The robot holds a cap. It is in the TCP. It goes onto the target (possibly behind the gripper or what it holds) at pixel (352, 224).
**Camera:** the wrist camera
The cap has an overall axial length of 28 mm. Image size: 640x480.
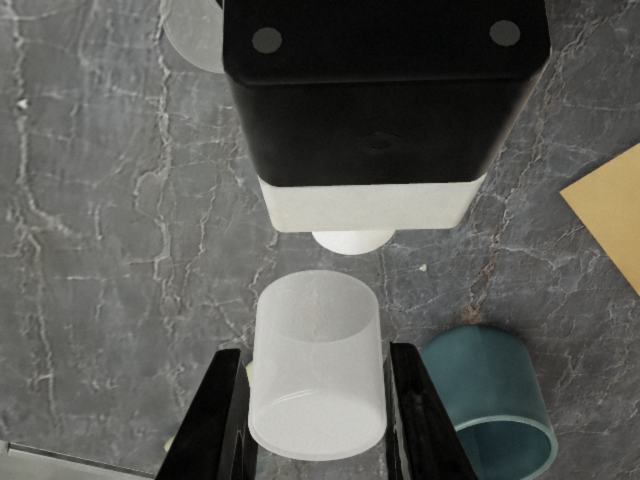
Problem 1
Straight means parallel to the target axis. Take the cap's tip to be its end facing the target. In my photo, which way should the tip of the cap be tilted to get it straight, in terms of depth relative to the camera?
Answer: Away from the camera
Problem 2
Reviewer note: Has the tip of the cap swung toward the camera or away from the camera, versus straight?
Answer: The tip has swung 8° toward the camera.
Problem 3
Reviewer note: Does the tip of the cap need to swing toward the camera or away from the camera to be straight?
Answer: The tip needs to swing 8° away from the camera.
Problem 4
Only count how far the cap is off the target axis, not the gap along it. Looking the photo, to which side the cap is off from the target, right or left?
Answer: Left
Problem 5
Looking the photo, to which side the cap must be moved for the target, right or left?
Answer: Right
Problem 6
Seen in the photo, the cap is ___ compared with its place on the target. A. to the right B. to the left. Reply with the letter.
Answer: B
